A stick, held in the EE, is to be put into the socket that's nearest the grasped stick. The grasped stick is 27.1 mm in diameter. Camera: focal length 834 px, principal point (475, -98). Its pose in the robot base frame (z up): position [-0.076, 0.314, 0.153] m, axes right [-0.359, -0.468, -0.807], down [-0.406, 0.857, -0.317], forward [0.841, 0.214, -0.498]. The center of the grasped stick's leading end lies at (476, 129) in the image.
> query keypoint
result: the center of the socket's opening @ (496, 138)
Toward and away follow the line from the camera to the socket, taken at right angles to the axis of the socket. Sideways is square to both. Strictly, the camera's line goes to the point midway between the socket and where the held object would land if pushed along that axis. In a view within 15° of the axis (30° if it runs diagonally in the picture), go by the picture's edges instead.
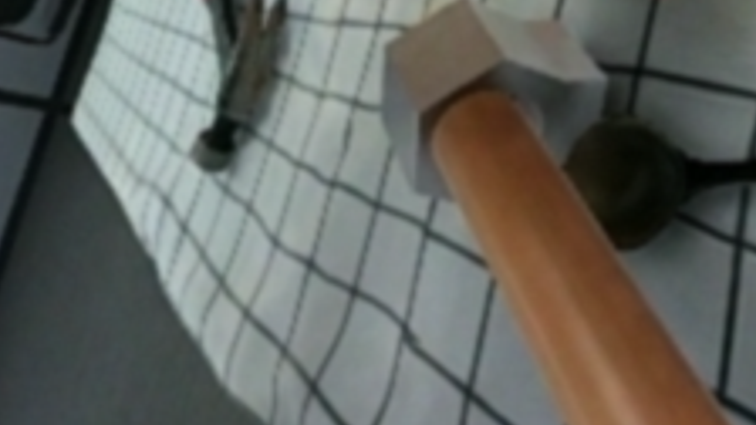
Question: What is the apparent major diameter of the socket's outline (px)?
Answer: 105 px
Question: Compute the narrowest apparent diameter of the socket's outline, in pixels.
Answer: 74 px
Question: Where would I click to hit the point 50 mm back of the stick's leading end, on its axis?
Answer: (557, 270)
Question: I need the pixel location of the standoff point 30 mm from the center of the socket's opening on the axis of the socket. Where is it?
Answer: (539, 213)
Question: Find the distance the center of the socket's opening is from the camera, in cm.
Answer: 25.1 cm
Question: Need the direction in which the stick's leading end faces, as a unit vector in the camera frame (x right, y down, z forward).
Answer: [-0.37, -0.41, 0.83]
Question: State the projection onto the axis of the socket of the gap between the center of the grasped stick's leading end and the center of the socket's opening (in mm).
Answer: 4 mm
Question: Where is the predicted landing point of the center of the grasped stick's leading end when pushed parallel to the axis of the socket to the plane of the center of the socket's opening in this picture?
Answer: (470, 120)
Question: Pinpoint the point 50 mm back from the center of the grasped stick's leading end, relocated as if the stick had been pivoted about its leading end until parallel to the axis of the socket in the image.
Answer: (555, 269)
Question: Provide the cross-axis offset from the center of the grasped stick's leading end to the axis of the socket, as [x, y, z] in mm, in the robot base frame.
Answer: [0.0, 4.1, -11.5]
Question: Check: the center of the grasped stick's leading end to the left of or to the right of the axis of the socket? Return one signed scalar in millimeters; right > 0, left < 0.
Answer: -4
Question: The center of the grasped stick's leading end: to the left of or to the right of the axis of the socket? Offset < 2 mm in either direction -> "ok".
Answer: left
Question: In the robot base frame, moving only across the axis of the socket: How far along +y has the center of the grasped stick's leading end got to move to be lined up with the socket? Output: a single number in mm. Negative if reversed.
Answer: +4
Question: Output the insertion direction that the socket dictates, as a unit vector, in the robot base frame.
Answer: [1.00, 0.00, 0.00]
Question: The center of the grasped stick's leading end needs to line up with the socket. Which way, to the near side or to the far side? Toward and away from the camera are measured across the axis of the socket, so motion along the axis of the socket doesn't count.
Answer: far side
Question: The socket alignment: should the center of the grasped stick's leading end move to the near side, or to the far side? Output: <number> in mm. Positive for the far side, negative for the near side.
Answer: +12
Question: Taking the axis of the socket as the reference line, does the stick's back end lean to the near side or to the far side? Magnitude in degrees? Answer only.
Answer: far side, 1°
